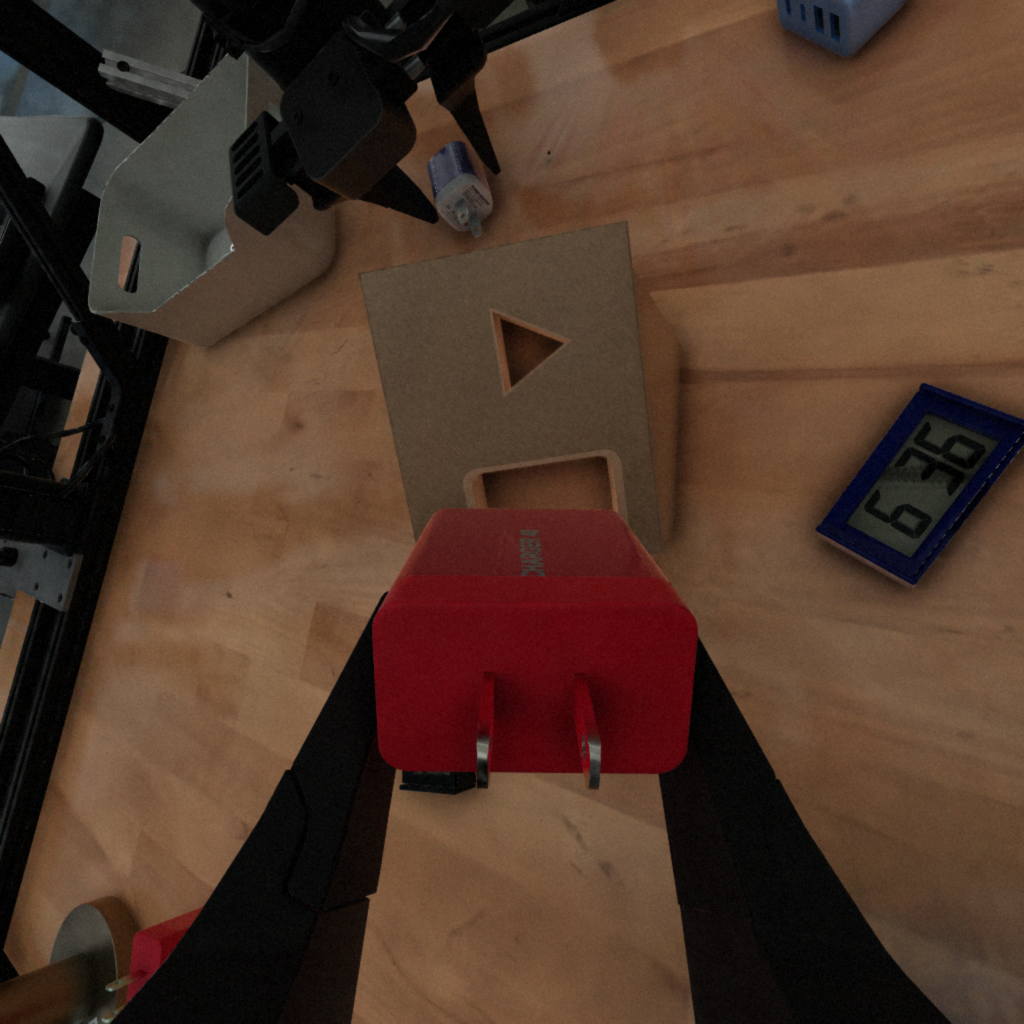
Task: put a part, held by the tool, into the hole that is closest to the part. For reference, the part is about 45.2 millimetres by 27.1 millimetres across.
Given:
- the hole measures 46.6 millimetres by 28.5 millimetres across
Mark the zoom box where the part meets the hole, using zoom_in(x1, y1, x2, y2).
zoom_in(200, 300, 780, 880)
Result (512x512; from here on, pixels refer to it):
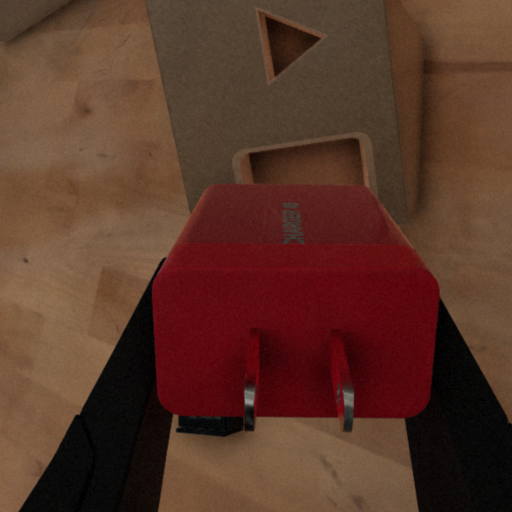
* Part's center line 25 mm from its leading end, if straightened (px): (282, 270)
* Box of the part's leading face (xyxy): [201, 182, 375, 280]
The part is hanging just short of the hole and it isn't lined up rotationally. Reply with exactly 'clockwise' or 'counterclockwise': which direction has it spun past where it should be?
clockwise
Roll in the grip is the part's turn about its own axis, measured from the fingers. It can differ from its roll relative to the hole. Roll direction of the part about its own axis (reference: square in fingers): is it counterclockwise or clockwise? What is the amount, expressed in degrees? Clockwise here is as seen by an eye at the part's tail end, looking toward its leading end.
1° counterclockwise
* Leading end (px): (288, 232)
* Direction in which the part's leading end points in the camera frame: [0.00, -0.24, 0.97]
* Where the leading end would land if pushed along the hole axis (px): (295, 181)
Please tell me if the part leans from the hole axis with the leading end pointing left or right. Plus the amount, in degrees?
4° left
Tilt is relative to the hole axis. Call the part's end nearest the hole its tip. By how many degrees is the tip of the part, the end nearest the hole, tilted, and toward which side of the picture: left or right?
4° to the left
